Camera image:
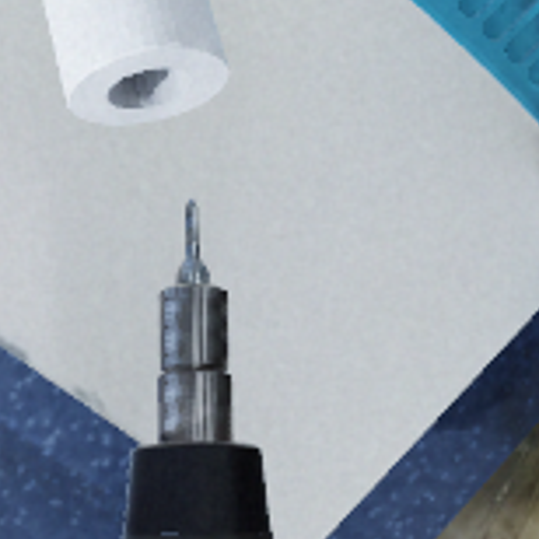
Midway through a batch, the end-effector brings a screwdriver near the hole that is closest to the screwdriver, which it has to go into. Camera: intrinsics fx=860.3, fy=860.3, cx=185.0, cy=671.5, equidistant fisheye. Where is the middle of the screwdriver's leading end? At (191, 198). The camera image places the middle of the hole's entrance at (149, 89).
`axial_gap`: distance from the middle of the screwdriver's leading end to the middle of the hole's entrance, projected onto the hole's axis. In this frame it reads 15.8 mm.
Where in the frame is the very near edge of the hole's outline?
(143, 70)

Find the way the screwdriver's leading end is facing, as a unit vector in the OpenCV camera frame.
[-0.02, -0.98, -0.21]

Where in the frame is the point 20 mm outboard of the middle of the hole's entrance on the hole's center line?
(184, 232)

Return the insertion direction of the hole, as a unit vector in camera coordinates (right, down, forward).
[-0.22, -0.96, -0.19]

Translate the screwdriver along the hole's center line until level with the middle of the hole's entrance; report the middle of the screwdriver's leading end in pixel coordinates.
(162, 87)

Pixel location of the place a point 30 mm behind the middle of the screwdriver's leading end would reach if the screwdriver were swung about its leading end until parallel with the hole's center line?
(247, 439)

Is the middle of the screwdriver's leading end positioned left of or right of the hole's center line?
right

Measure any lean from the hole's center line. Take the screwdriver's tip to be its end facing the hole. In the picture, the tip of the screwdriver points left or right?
right
